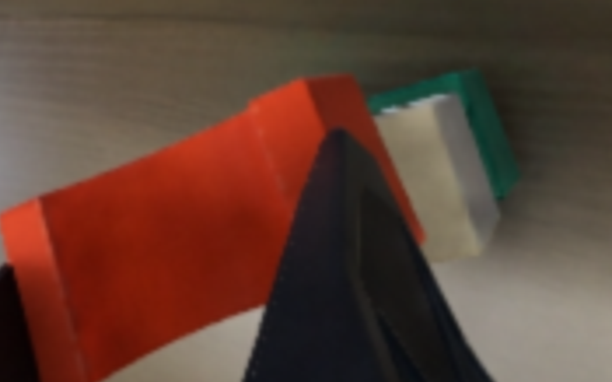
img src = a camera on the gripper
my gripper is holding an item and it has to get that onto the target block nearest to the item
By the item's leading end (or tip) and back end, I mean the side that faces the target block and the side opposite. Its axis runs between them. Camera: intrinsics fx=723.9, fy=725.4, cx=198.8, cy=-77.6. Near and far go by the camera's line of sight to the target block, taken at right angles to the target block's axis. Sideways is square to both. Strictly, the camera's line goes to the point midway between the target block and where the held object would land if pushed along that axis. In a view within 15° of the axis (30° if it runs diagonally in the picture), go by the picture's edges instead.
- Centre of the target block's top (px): (313, 206)
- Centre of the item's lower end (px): (240, 209)
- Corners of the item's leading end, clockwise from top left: (90, 184), (352, 70), (428, 240), (136, 339)
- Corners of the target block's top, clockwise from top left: (177, 165), (431, 100), (485, 258), (209, 301)
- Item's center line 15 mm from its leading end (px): (205, 225)
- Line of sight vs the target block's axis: 24°
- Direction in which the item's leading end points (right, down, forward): [0.44, 0.17, 0.88]
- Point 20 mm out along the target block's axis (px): (274, 227)
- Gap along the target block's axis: 25.9 mm
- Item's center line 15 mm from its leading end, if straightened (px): (199, 227)
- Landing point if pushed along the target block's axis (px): (295, 185)
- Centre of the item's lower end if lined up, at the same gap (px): (261, 234)

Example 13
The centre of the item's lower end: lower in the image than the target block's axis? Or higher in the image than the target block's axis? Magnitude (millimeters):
5.3 mm higher

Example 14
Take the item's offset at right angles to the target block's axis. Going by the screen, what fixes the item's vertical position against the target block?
Bring it lower

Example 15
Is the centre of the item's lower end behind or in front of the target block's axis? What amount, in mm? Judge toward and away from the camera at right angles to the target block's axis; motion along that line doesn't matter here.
1.8 mm behind

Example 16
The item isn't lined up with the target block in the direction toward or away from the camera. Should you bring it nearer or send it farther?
Nearer

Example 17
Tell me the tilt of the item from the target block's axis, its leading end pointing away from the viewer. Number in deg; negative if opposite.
4

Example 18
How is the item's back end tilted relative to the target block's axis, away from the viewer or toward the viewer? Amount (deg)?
4° toward

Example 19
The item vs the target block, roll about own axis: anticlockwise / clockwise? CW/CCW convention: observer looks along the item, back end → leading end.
Anticlockwise

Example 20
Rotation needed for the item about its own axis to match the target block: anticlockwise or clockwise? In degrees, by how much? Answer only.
7° clockwise
